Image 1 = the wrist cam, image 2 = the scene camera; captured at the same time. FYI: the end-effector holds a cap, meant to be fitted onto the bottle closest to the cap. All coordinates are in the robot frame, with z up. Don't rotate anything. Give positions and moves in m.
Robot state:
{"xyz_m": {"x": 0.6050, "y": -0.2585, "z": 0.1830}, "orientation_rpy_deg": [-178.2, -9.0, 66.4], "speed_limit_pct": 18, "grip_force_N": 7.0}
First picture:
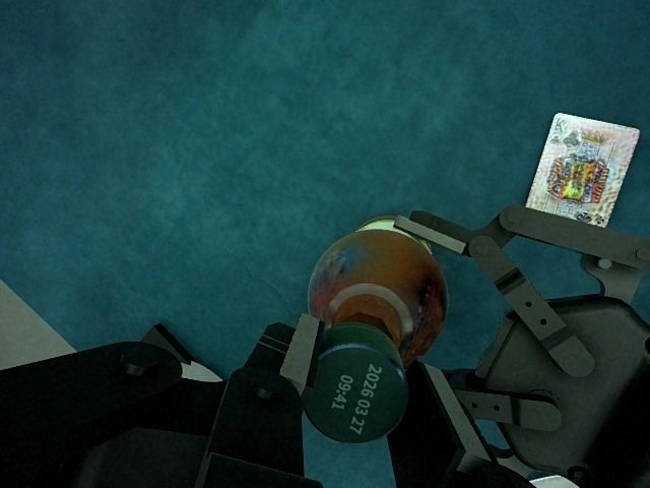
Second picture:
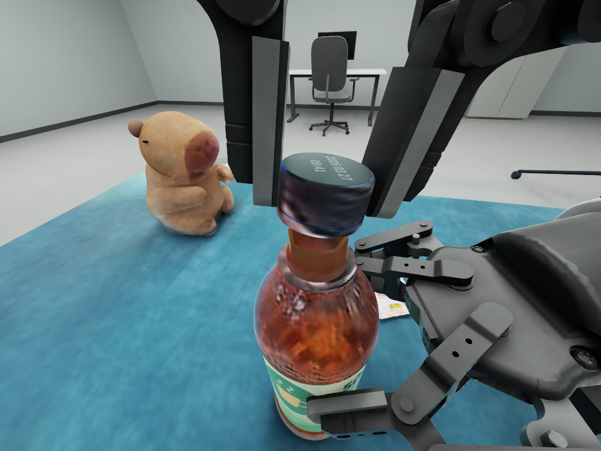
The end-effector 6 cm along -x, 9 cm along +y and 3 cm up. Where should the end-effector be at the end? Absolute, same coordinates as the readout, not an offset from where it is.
{"x": 0.5450, "y": -0.1685, "z": 0.2130}
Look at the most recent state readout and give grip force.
7.0 N
